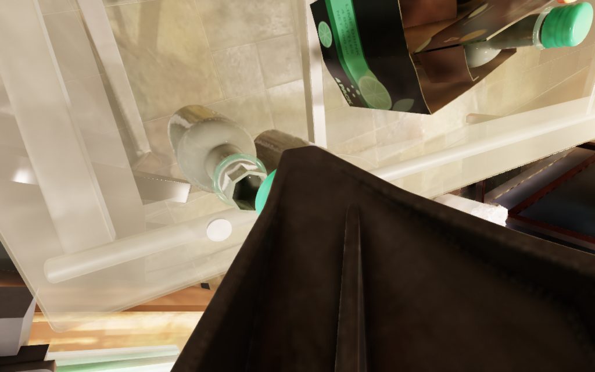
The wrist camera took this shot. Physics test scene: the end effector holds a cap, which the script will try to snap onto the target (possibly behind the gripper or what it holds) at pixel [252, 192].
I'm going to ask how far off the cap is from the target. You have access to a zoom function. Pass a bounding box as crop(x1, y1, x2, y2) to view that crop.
crop(210, 100, 340, 230)
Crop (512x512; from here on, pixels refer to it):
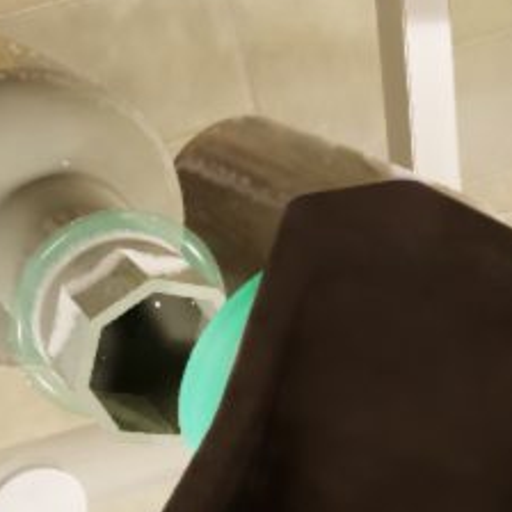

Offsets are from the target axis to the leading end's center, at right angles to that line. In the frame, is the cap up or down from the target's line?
It's up from the line in the frame.

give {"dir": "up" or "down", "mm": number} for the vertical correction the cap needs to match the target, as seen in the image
{"dir": "down", "mm": 6.2}

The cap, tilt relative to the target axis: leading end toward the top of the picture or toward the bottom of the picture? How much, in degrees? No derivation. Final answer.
12° up

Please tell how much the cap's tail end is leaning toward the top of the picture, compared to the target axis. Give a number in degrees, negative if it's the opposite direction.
-12

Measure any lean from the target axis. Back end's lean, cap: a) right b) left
a

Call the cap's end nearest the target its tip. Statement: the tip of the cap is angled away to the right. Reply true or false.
false

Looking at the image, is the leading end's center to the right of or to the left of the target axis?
right

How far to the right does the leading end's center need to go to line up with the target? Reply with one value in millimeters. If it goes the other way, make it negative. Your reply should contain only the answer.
-6.5

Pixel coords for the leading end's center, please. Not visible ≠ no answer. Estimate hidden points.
[297, 368]

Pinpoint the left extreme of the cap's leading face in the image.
[176, 405]

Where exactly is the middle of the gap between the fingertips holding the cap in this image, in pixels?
[395, 292]

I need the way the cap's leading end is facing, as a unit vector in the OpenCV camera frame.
[-0.58, -0.48, 0.66]

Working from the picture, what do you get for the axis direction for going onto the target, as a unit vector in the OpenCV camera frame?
[-0.44, -0.32, 0.84]

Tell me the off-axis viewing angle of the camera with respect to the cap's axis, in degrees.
48

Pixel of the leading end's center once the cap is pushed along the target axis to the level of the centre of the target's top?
[220, 302]

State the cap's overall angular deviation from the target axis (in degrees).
16
